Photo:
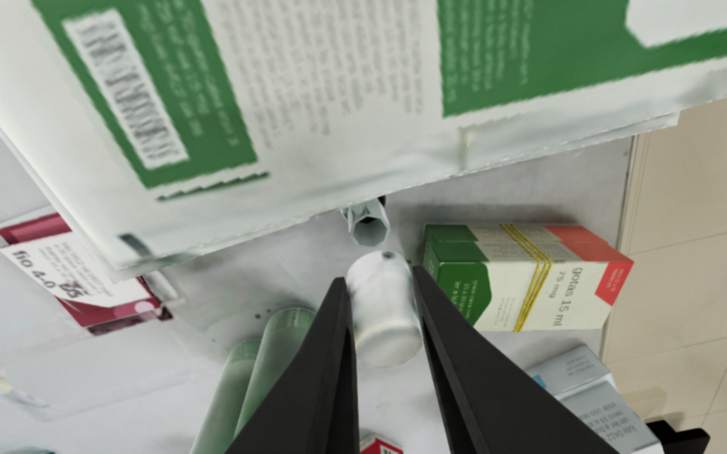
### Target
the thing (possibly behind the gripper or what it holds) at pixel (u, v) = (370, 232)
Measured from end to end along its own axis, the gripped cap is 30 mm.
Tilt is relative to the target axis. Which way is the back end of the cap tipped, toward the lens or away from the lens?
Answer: Away from the lens

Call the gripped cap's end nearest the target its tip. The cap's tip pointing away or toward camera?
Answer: toward

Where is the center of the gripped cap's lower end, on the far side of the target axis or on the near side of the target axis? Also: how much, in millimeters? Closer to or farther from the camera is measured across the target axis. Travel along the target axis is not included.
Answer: 2.0 mm to the far side

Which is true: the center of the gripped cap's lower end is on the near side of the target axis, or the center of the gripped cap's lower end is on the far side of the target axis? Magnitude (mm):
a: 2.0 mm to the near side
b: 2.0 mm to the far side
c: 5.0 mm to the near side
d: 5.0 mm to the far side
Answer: b

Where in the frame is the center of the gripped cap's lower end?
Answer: [377, 274]

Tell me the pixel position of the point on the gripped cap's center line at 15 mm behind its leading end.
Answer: [382, 307]

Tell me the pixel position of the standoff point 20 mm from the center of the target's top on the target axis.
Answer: [374, 257]

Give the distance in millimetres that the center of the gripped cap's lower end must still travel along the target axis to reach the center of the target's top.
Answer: 27.6 mm

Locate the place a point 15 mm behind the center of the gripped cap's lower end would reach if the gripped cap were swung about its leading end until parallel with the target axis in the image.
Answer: [382, 303]

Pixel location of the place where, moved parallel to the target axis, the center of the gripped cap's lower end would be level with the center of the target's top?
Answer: [370, 236]
